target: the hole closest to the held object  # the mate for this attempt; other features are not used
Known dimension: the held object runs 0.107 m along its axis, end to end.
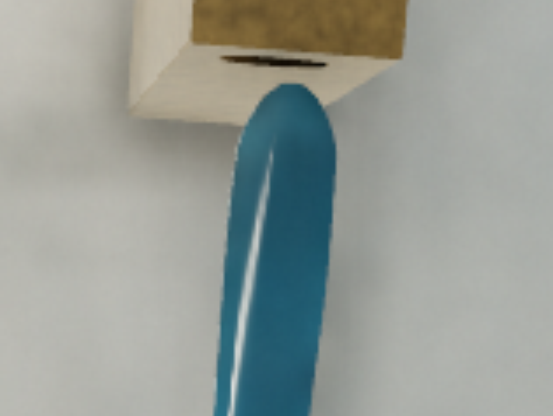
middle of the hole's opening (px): [273, 61]
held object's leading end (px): [292, 85]
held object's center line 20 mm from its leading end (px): [278, 247]
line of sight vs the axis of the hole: 76°
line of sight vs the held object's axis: 77°
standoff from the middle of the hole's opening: 3.2 mm
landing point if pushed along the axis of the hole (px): [294, 58]
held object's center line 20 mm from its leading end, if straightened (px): [279, 247]
